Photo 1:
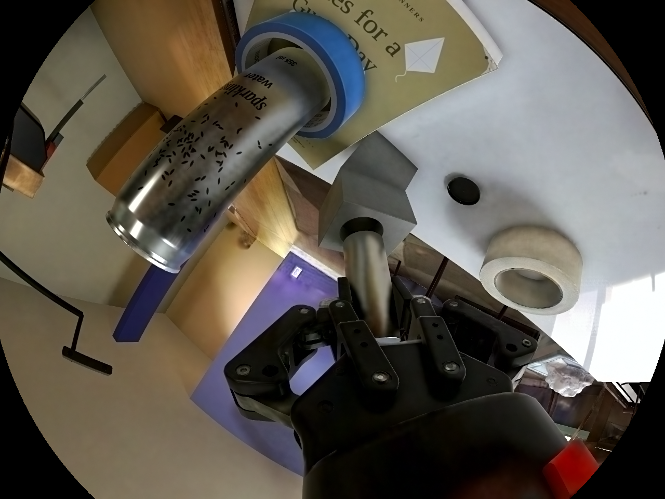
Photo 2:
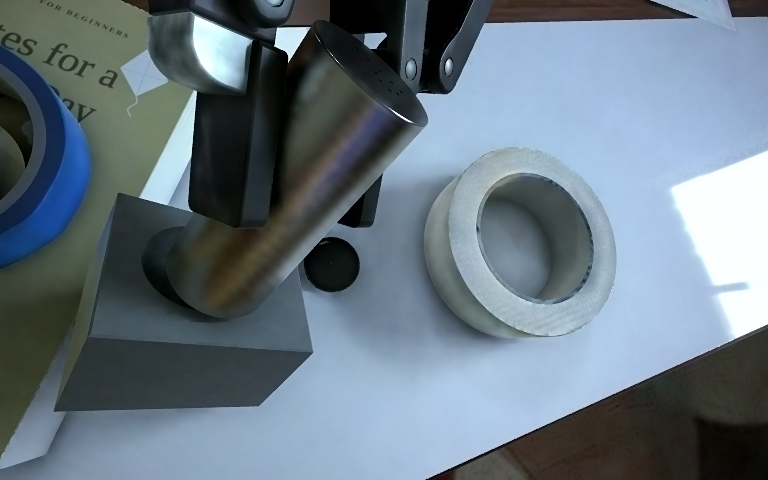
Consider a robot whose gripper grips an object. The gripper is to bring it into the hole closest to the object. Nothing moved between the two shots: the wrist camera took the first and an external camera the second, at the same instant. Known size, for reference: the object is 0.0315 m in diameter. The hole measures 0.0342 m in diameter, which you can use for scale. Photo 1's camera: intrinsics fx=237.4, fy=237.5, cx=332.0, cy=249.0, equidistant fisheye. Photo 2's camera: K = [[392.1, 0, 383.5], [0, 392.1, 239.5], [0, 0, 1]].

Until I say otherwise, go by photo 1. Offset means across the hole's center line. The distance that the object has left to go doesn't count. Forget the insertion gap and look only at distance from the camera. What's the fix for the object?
Move it toward the camera.

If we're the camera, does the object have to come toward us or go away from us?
toward us

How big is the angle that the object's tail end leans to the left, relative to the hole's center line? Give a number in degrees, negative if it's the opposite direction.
-1

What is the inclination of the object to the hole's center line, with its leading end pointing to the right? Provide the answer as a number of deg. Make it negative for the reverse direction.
-1

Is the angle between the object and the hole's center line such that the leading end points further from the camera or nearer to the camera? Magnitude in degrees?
Nearer, 3 degrees

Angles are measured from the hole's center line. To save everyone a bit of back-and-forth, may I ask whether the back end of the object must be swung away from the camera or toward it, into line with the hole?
Toward
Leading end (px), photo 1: [363, 243]
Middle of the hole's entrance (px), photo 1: [361, 232]
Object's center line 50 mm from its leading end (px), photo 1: [371, 303]
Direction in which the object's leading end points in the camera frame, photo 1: [-0.04, -0.81, 0.58]
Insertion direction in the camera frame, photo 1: [-0.02, -0.78, 0.62]
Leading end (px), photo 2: [220, 273]
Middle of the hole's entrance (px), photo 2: [201, 266]
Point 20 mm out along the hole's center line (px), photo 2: [226, 225]
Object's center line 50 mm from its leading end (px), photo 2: [307, 161]
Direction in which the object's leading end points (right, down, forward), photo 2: [-0.64, 0.60, 0.48]
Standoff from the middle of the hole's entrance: 5.0 mm
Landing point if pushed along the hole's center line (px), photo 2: [214, 283]
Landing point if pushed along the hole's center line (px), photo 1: [362, 238]

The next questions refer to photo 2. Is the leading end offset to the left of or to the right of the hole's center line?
Right

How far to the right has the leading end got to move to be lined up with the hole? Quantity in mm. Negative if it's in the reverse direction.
-6.0
